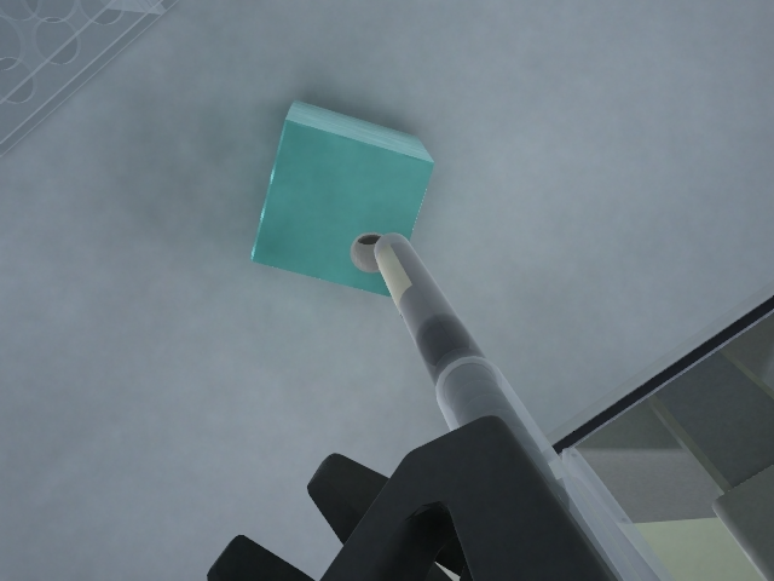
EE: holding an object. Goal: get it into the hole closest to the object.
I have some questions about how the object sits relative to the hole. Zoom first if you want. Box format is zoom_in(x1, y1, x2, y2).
zoom_in(330, 170, 470, 310)
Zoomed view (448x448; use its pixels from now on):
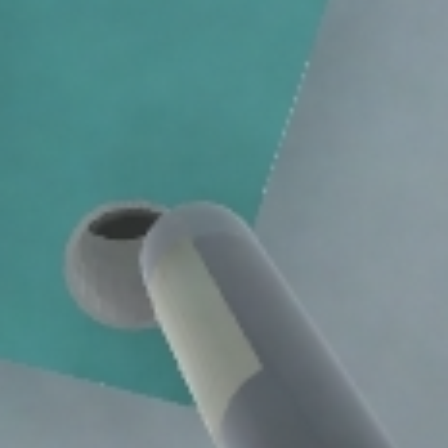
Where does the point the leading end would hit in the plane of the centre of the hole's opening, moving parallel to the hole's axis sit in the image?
(183, 207)
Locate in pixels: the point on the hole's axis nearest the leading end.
(140, 309)
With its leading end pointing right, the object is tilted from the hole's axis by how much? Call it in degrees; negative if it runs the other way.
-5
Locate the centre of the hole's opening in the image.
(133, 264)
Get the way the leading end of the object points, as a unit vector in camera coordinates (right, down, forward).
[-0.15, -0.33, 0.93]
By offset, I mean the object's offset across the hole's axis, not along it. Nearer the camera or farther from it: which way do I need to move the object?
Farther from it.
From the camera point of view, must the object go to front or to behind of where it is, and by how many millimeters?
To behind, 4.2 mm
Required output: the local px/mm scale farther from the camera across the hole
10.8
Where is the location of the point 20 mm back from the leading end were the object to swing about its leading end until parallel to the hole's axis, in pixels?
(213, 333)
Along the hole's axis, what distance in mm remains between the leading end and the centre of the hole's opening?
11.9 mm
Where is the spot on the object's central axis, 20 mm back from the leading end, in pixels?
(234, 322)
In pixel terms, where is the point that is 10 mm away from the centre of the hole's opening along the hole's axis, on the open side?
(139, 302)
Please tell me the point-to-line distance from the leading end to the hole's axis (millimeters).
6.8
